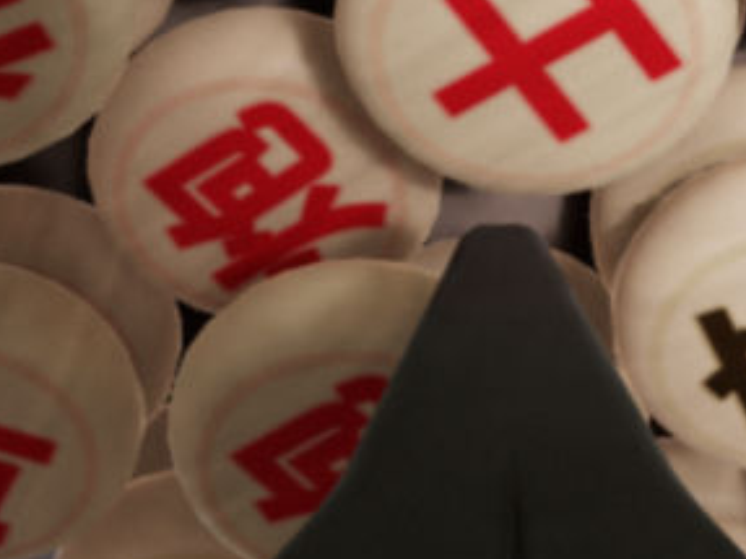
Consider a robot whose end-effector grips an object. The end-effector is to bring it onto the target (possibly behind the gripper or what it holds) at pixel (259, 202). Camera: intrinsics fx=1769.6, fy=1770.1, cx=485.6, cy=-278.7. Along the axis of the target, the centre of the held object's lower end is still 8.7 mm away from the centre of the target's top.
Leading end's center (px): (367, 384)
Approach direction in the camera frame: [0.02, -0.41, 0.91]
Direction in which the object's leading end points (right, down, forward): [0.02, -0.42, 0.91]
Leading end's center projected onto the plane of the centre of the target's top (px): (376, 298)
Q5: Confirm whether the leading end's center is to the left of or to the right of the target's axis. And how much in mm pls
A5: Right, 9.7 mm
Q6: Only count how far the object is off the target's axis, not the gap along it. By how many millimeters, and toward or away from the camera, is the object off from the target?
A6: 7.5 mm away from the camera.
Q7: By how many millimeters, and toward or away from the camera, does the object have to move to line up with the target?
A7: 7.5 mm toward the camera.
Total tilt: 1 degree
